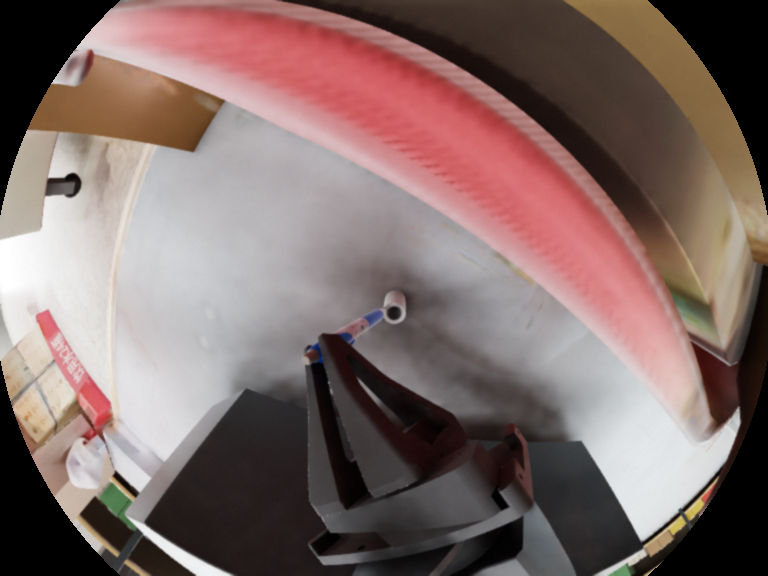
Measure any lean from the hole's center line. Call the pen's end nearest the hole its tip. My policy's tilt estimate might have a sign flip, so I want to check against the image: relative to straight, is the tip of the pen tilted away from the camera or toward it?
The tip is tilted away from the camera.
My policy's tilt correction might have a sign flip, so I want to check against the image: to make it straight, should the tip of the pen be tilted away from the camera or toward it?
The tip should be tilted toward the camera.
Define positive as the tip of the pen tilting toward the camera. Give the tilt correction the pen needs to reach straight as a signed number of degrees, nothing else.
9.0
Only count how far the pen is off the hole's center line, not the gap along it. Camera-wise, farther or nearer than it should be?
Nearer
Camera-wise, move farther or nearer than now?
Farther
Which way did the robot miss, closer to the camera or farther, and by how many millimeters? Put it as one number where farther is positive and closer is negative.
-2.2 mm
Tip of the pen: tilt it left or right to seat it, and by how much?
Left by 12.0°
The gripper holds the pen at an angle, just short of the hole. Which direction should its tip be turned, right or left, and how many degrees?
Left, 12.0 degrees
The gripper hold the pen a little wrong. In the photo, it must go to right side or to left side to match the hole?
Right side
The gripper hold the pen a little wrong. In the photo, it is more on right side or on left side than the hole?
Left side
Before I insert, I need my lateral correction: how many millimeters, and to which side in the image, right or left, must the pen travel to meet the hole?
9.4 mm, right
